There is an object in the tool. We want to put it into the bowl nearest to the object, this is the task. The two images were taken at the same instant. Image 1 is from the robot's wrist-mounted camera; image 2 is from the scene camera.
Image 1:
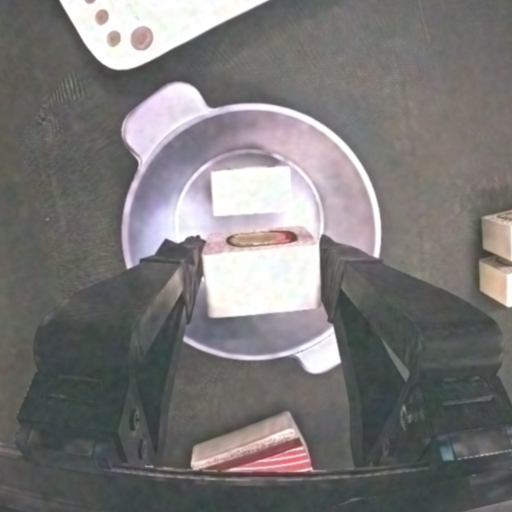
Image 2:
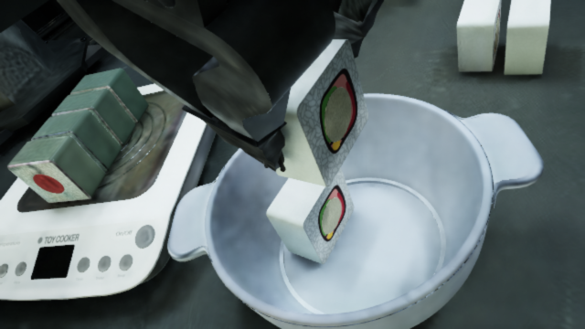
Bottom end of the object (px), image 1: (258, 255)
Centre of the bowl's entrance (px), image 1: (254, 239)
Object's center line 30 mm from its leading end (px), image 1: (263, 276)
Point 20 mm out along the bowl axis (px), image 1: (257, 249)
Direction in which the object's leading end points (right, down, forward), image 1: [0.03, -0.16, 0.99]
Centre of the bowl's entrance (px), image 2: (333, 181)
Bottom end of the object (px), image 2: (325, 147)
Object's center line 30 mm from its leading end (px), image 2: (302, 84)
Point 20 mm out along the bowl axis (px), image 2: (321, 149)
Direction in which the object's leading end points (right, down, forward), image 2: [0.31, 0.66, 0.68]
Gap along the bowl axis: 21 mm
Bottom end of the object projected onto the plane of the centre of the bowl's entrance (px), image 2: (338, 182)
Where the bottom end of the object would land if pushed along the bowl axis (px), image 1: (255, 244)

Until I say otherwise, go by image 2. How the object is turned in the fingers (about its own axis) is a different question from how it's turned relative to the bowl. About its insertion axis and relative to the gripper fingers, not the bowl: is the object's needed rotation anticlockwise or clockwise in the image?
clockwise

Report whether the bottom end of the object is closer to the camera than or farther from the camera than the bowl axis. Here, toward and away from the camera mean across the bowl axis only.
Closer

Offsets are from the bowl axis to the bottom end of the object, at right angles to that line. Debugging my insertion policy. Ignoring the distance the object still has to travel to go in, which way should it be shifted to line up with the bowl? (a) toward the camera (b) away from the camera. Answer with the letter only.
b

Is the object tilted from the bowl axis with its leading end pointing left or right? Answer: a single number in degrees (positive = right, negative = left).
0

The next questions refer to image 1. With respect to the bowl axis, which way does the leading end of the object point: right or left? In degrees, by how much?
0°
